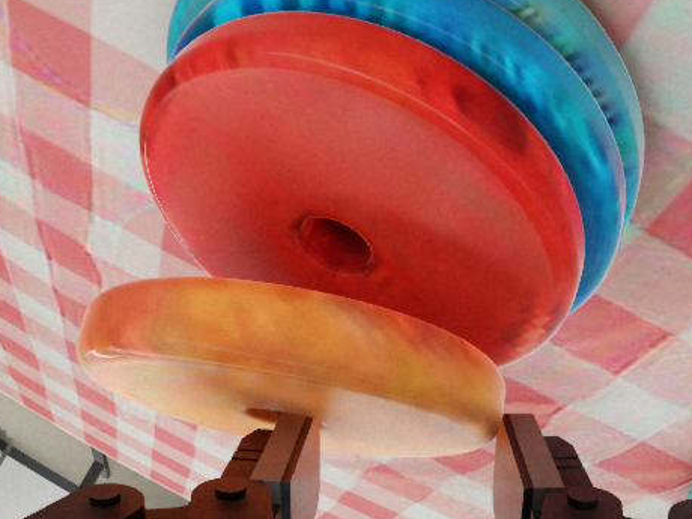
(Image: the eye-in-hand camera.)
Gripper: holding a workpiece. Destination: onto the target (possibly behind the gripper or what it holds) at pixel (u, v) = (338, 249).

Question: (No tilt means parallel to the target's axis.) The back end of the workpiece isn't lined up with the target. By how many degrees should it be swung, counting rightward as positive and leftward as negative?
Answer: -16°
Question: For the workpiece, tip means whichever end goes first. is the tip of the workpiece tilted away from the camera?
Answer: no
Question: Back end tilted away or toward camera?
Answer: away
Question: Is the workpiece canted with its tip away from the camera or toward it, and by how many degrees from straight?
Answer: Tip toward the camera, 10°
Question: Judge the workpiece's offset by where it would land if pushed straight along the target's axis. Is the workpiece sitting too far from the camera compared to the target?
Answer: Yes
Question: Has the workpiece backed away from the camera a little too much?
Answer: Yes
